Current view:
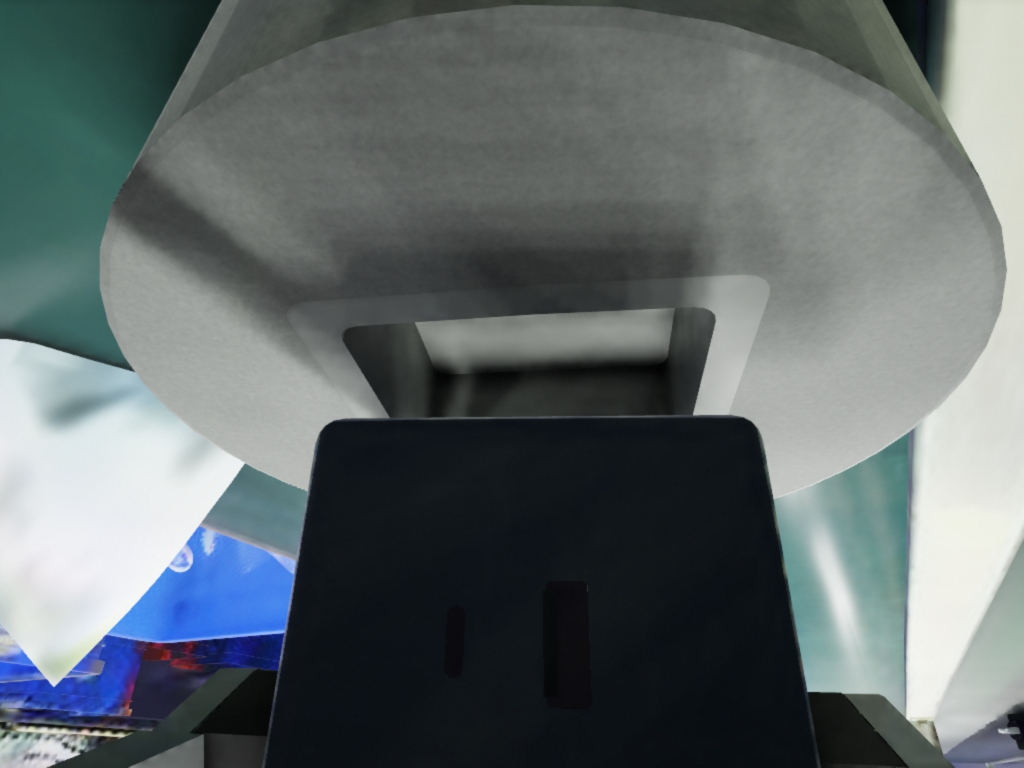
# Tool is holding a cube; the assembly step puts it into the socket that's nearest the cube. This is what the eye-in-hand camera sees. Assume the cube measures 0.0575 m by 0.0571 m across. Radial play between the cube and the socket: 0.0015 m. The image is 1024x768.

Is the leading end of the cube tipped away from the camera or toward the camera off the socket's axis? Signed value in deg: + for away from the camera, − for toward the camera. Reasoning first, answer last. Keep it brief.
If it were straight, the cube would be seen about 66° from end-on
It's seen about 72° from end-on
Its tail end leans 72 - 66 = 6° away from the camera, so its leading end points toward the camera
Answer: -6

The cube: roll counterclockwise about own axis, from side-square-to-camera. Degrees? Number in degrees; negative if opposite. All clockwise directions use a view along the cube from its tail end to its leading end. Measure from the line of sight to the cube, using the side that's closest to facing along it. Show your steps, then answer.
Across its leading end, its midline runs from (378,474) to (703,472)
Square to the camera, that would run from (377,473) to (702,473)
So it's rolled about 1° counterclockwise
Answer: 1

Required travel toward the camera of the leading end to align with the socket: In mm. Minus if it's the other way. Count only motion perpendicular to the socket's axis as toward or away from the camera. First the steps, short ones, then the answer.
Leading end at (538,473), socket at (537,411)
Gap along the axis ≈ 17.4 mm
Pushed straight in, it lands at (539,385)
Its miss has a component of 25.9 px toward the camera
Scale that way ≈ 2.68 px/mm
Offset = 25.9 / 2.68 = 9.7 mm
Answer: -9.7

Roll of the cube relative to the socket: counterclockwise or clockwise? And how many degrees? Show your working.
Across its leading end, its midline runs from (378,474) to (703,472)
Matched to the socket, that would run from (381,477) to (705,468)
So it's rolled about 4° clockwise
Answer: Clockwise, 4°

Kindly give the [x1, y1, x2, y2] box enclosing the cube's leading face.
[325, 405, 751, 514]

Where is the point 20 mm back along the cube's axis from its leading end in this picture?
(538,598)
